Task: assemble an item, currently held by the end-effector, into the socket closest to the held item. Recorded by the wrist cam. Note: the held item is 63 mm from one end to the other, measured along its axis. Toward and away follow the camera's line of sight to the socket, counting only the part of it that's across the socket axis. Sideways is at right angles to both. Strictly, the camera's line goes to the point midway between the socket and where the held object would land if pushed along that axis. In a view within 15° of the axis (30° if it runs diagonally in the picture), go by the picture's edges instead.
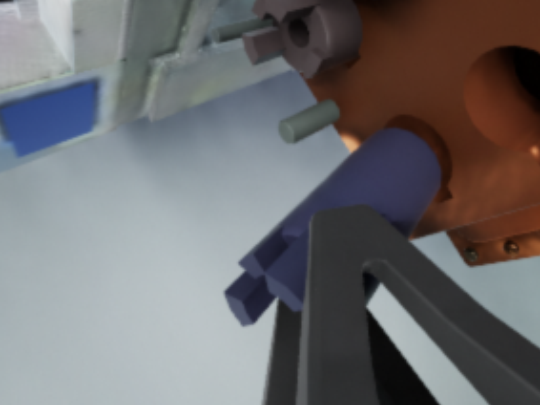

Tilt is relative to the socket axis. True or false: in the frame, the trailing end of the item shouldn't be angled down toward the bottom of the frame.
True
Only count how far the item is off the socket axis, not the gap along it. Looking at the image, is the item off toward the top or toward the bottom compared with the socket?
It's off toward the top of the image.
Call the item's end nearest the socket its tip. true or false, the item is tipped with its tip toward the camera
false
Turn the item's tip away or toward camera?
toward
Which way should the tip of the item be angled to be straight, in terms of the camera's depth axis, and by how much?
Toward the camera, 6.9°
